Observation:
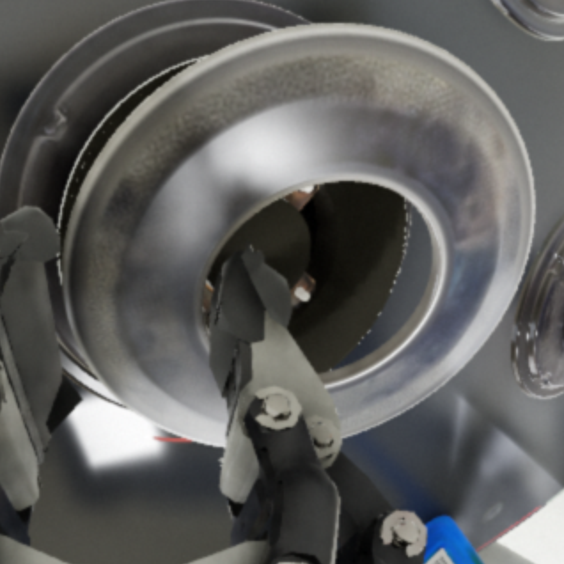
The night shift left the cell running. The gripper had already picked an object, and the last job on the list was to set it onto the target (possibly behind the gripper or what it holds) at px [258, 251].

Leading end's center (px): (323, 288)
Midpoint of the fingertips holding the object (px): (137, 272)
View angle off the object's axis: 41 degrees
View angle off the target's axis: 26 degrees
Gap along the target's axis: 43 mm
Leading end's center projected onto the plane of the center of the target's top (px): (265, 246)
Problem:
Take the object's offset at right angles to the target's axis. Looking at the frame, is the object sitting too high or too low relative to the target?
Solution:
Too high
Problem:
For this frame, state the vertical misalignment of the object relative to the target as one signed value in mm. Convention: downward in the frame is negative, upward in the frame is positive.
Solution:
+2 mm
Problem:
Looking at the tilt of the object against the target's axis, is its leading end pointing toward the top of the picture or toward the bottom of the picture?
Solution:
Up
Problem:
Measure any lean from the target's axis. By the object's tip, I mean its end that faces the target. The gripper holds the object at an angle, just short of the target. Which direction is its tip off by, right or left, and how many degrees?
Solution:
Right, 7 degrees
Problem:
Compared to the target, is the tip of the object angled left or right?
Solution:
Right.
